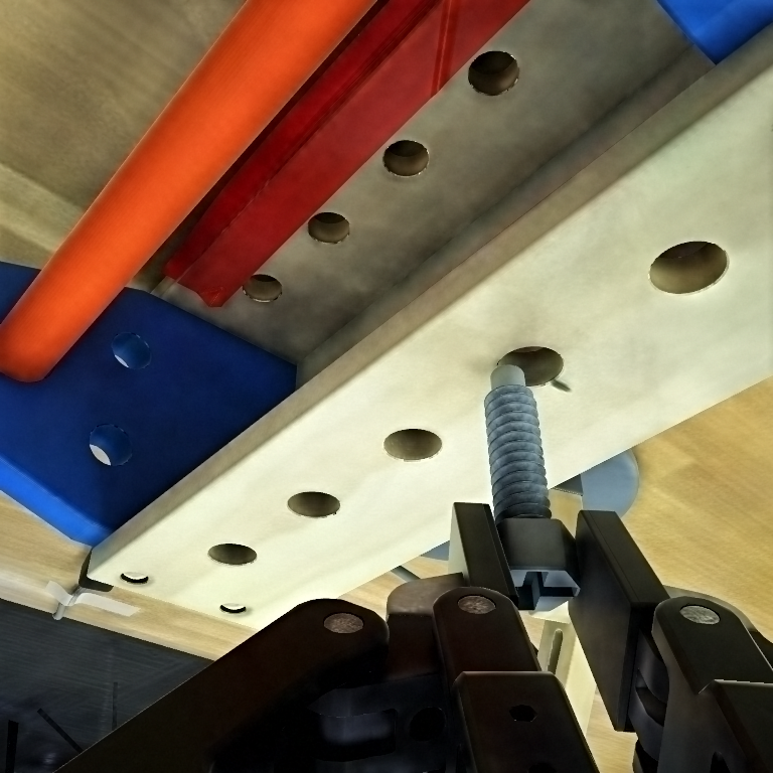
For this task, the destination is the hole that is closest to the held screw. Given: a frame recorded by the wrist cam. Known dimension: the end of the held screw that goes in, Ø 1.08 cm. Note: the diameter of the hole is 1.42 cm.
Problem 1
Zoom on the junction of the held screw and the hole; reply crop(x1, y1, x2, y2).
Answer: crop(380, 290, 670, 580)
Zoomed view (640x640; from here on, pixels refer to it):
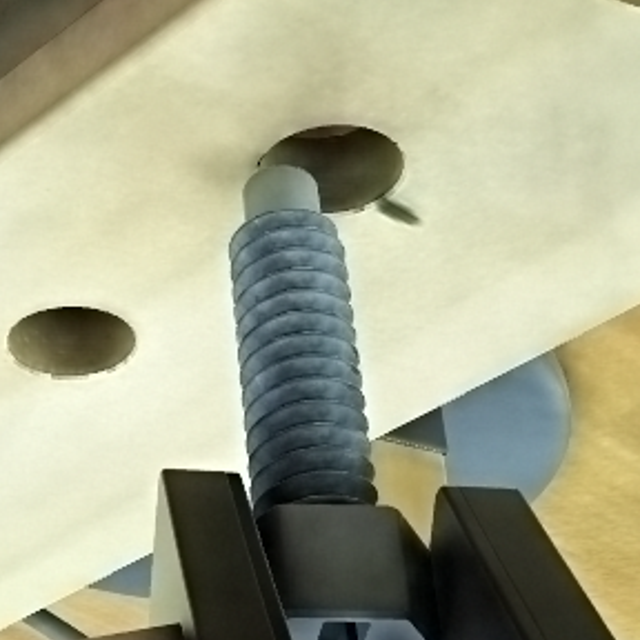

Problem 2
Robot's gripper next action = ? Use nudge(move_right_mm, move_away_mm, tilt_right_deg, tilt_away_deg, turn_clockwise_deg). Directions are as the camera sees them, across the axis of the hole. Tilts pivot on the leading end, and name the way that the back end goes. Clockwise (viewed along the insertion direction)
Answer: nudge(5.2, 1.8, -1, 2, 0)
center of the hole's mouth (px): (330, 172)
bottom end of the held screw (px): (279, 186)
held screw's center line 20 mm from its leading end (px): (297, 353)
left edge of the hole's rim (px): (257, 180)
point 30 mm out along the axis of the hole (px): (361, 433)
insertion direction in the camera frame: [0.00, -0.80, 0.60]
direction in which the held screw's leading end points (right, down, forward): [0.00, -0.78, 0.63]
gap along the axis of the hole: 2 mm
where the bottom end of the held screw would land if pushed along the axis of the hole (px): (277, 166)
